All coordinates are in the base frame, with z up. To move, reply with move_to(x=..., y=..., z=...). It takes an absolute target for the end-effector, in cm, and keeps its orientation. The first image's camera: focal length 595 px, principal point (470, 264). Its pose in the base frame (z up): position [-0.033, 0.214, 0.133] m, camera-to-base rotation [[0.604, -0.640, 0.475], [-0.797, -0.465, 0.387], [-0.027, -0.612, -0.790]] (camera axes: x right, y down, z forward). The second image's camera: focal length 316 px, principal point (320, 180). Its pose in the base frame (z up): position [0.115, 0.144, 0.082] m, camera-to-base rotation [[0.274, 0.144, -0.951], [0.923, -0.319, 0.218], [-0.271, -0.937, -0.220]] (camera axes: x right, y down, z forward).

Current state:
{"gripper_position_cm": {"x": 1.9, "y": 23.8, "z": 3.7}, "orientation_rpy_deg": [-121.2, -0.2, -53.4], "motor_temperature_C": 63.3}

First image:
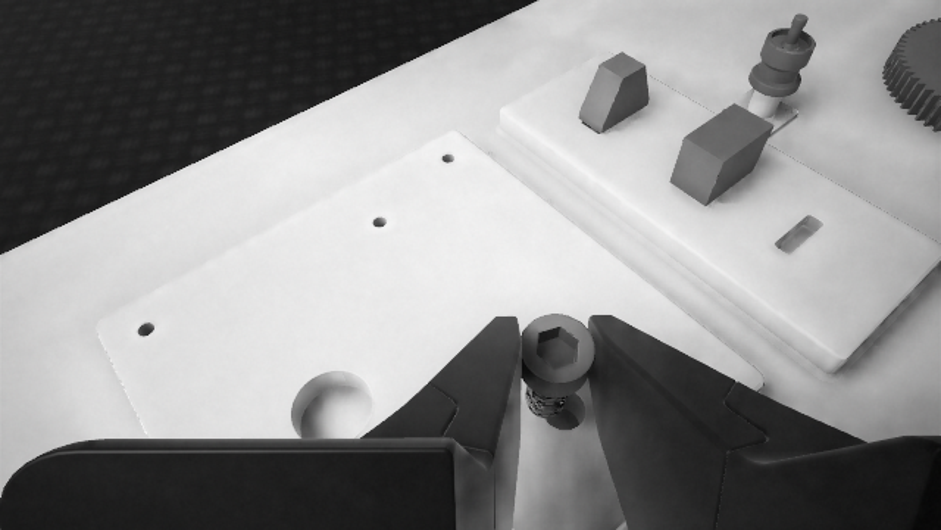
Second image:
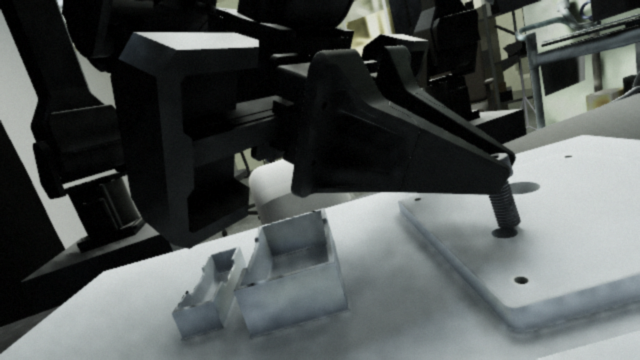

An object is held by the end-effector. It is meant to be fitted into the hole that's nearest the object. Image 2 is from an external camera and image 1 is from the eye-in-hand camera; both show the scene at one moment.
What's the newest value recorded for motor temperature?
63.3 C
